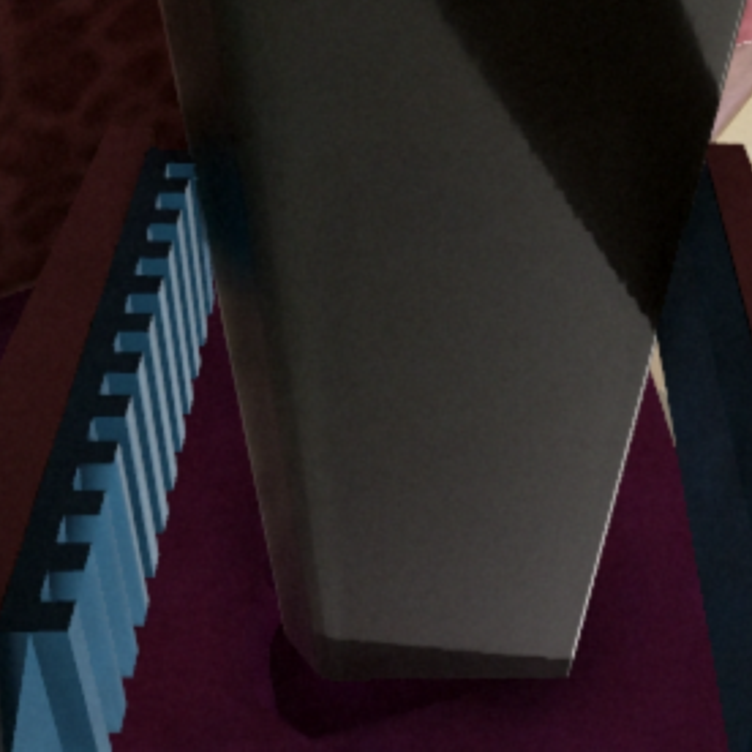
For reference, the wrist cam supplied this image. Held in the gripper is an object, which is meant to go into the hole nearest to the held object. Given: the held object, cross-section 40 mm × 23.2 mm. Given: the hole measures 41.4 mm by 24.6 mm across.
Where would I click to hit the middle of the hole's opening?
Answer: (390, 626)
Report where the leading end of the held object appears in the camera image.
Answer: (426, 600)
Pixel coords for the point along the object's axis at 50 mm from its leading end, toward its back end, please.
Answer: (430, 428)
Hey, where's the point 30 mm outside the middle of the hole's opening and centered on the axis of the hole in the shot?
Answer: (385, 592)
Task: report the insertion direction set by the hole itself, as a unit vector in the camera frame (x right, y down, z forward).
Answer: [-0.11, 0.41, 0.90]
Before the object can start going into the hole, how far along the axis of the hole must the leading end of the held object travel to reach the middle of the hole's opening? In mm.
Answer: Unclear when looking along the axis: probably 0 to 22 mm. A look from the side would help.
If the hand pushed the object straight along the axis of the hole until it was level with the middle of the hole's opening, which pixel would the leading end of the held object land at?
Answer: (426, 610)
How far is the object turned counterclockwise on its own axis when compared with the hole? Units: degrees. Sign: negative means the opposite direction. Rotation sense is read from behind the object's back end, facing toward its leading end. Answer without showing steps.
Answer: -15.1
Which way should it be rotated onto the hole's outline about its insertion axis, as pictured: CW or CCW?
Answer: CCW
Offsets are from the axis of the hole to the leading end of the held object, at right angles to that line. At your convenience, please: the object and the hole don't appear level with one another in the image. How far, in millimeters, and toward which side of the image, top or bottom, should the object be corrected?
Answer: Toward the bottom, 2 mm
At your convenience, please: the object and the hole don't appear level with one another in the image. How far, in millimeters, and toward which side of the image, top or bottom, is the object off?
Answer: Toward the top, 2 mm
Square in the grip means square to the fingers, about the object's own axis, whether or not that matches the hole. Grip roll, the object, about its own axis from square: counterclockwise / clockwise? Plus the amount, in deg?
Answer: clockwise, 0.2°
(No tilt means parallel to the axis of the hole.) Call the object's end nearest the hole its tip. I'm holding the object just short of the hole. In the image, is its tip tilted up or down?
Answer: Down
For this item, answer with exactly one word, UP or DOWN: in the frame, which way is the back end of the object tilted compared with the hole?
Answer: UP
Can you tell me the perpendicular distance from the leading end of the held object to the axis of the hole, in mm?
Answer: 6 mm
